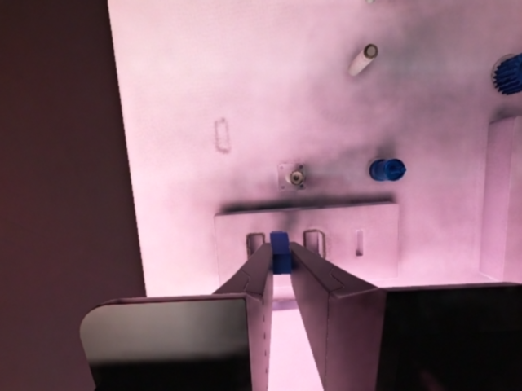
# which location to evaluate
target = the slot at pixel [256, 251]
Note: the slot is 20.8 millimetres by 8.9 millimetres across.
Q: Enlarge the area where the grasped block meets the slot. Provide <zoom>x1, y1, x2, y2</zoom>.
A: <zoom>220, 200, 320, 300</zoom>
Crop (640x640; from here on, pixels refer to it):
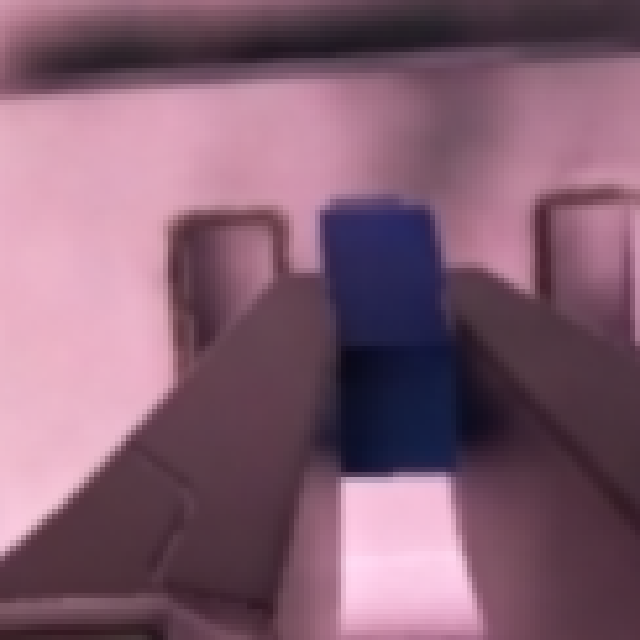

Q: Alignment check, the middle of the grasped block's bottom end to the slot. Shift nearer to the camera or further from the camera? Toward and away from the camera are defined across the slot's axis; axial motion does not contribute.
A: further

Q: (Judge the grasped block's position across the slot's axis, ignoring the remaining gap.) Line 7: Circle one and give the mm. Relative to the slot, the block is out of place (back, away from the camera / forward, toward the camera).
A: Forward, toward the camera, 4 mm

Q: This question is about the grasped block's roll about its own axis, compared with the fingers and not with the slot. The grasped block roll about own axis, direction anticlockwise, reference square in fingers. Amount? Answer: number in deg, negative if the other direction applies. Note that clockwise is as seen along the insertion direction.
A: -1

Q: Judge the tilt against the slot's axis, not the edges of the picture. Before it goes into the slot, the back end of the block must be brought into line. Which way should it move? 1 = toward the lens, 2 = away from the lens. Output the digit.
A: 2

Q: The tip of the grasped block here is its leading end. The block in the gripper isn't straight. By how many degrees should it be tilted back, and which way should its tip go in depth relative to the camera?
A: 3°, tip toward the camera
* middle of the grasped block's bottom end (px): (367, 295)
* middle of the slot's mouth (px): (233, 327)
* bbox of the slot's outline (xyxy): [180, 220, 284, 432]
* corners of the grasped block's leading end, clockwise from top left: (329, 197), (400, 196), (404, 391), (333, 393)
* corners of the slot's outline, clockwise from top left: (180, 226), (272, 220), (284, 425), (194, 432)
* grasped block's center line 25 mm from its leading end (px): (395, 403)
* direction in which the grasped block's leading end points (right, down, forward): [0.00, -0.07, 1.00]
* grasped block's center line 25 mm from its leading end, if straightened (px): (406, 416)
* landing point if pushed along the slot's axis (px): (358, 268)
